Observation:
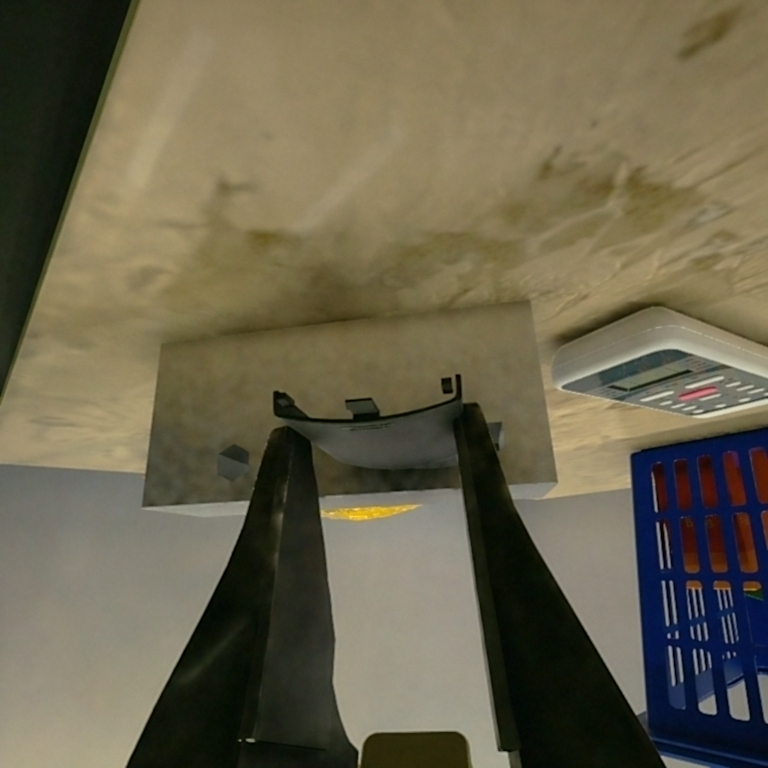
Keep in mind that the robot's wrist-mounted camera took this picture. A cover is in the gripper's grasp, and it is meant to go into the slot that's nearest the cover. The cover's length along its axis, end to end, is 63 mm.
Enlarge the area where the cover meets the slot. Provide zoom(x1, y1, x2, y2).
zoom(260, 250, 620, 610)
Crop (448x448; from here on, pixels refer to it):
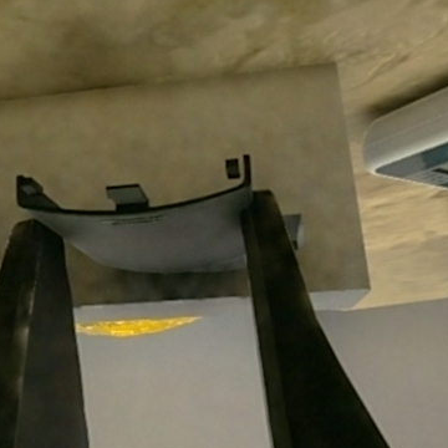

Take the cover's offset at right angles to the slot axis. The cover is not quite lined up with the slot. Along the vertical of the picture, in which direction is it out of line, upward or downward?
Downward

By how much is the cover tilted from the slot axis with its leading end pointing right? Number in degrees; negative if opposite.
-1

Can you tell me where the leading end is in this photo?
(176, 256)

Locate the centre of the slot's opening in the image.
(215, 245)

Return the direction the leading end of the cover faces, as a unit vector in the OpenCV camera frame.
[0.16, 0.32, 0.93]

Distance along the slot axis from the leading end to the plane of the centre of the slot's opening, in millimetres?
Unclear when looking along the axis: probably 0 to 4 mm. A side view would settle it.

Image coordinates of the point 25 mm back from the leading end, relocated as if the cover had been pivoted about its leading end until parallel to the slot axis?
(158, 233)

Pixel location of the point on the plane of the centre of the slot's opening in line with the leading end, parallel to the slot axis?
(177, 257)

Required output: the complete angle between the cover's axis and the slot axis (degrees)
1
